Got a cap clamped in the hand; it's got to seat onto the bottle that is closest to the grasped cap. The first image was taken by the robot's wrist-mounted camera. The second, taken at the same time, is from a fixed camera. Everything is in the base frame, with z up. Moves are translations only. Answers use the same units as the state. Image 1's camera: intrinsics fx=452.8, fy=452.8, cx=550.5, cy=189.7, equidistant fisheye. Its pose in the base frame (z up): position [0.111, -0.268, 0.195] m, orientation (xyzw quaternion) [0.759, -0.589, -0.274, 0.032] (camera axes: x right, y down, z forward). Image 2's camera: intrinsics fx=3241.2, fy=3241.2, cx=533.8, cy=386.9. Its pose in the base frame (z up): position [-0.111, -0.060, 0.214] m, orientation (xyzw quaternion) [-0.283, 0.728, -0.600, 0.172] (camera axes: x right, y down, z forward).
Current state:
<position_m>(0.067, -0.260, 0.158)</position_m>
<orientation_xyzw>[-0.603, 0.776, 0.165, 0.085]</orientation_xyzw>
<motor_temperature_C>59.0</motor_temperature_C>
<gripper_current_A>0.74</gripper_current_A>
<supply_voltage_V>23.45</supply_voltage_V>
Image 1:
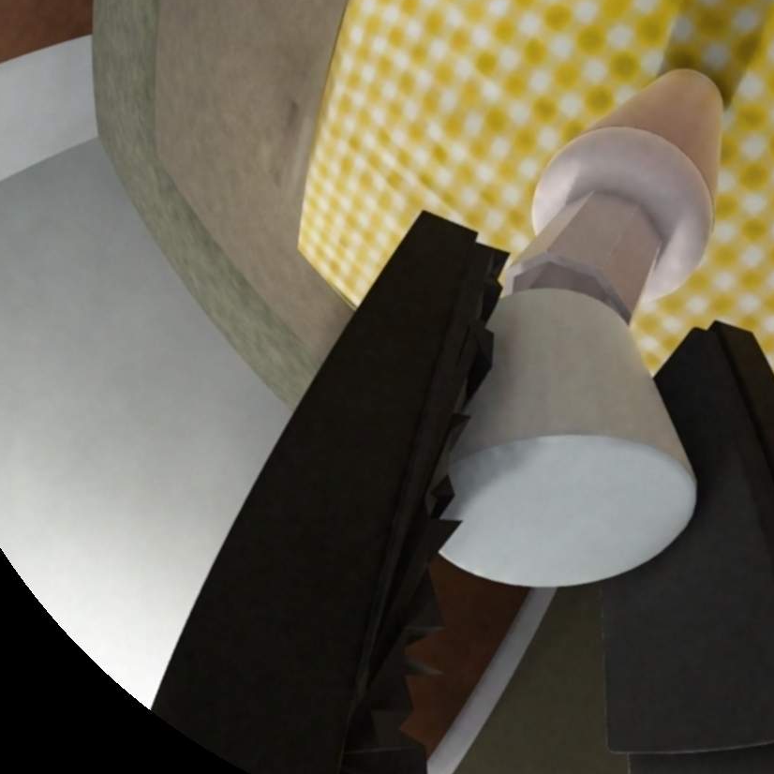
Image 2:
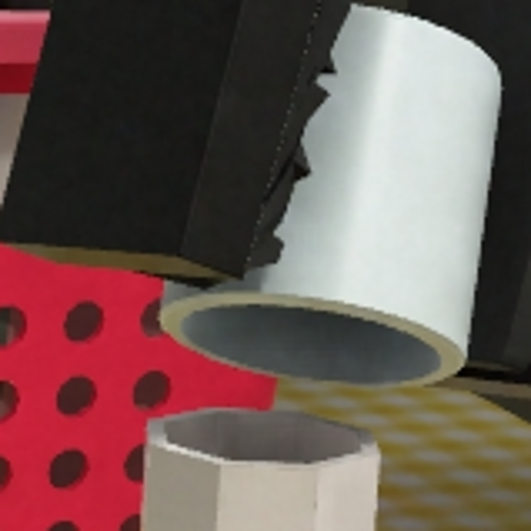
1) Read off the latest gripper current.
0.74 A
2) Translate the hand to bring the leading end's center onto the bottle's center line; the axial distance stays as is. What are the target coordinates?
(0.070, -0.259, 0.158)
